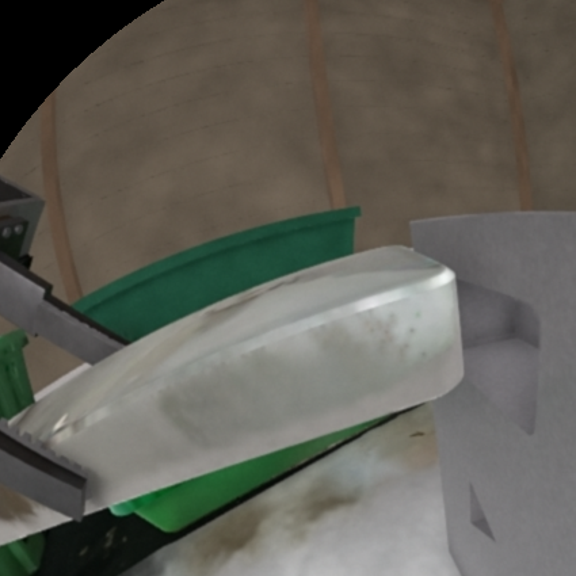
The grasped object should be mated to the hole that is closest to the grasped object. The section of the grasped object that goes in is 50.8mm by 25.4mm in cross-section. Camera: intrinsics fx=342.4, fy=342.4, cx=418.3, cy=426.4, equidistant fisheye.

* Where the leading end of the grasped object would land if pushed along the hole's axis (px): (449, 297)
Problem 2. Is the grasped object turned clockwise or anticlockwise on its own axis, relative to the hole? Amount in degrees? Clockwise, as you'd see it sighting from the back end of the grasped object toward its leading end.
6° clockwise
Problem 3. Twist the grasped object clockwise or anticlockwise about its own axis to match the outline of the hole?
Anticlockwise
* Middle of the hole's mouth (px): (472, 337)
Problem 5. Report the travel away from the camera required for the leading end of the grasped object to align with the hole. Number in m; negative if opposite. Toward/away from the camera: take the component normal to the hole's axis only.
-0.009
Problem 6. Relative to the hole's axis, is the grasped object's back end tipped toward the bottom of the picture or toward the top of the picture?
Down
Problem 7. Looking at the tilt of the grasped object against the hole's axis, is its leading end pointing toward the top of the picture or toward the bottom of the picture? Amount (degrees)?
2° up
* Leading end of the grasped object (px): (433, 300)
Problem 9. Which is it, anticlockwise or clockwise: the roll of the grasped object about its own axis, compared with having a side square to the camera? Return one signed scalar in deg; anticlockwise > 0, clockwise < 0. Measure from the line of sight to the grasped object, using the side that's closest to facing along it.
-20
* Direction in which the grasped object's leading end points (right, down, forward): [0.94, -0.30, 0.15]
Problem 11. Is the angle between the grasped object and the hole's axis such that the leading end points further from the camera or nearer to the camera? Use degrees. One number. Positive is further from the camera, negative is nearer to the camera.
-3
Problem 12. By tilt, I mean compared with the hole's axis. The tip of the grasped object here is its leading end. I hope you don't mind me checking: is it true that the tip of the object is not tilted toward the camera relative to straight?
No
